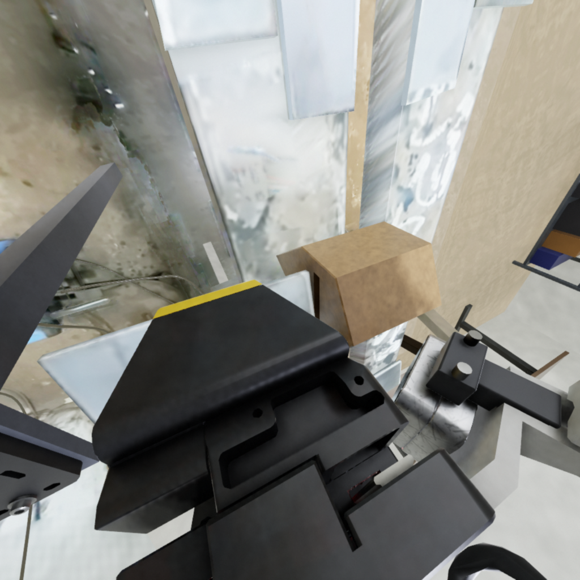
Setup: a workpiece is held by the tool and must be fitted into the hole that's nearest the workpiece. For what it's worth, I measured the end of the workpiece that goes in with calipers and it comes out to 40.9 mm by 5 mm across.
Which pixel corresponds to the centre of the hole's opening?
(316, 304)

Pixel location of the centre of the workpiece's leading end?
(312, 301)

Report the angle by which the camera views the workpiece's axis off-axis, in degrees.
70

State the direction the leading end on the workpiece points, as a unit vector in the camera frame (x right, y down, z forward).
[0.91, -0.32, 0.28]

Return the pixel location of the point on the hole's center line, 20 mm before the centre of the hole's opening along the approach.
(285, 315)

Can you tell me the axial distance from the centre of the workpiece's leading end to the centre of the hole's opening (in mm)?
1.3

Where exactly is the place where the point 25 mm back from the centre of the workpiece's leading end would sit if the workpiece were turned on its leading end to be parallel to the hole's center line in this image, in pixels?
(273, 316)

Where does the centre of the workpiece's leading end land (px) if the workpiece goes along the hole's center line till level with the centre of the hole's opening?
(314, 301)

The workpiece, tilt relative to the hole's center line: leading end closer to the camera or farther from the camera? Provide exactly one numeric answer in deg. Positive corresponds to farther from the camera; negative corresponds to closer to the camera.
0

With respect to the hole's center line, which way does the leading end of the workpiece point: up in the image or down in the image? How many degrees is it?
0°

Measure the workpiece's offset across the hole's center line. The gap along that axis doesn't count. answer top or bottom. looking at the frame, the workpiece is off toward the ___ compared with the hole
top

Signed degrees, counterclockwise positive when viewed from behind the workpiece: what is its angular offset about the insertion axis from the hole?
+14

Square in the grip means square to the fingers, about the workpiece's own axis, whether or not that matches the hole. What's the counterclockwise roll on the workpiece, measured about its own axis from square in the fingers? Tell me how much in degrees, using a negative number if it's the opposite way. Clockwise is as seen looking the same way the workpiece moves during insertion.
+17
